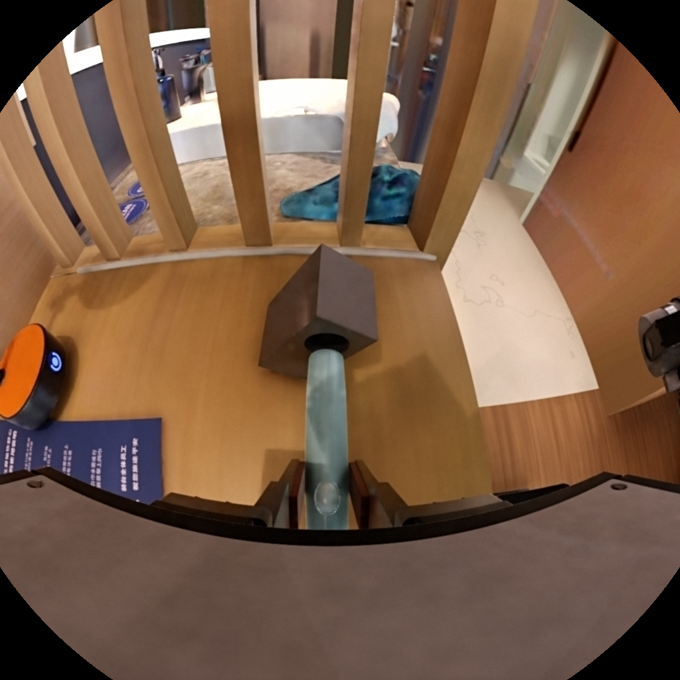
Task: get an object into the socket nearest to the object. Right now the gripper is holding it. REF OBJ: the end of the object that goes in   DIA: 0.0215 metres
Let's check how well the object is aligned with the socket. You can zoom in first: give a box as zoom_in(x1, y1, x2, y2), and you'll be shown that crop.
zoom_in(190, 280, 400, 490)
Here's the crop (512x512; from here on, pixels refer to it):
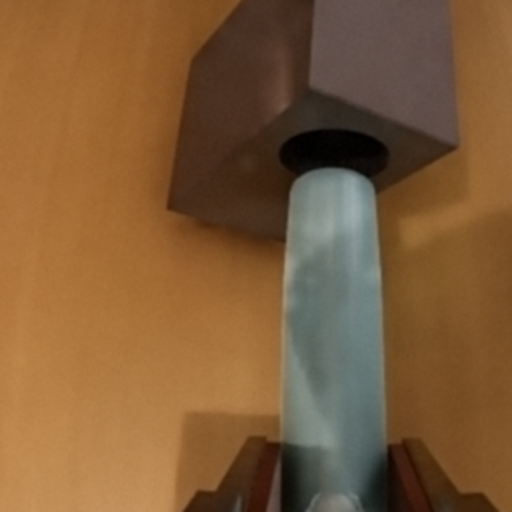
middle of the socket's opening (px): (334,157)
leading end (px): (332,182)
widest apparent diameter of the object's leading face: 79 px
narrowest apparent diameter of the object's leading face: 35 px
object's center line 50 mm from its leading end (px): (332,394)
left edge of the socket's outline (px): (278,155)
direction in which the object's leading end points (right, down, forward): [-0.02, -0.87, 0.49]
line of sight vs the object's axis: 64 degrees
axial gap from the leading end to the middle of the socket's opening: 0.0050 m
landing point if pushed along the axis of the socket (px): (333,163)
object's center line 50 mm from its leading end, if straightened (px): (326,394)
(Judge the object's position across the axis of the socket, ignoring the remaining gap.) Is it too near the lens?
No
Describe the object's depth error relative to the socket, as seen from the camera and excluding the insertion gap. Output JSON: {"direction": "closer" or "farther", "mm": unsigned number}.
{"direction": "farther", "mm": 3.1}
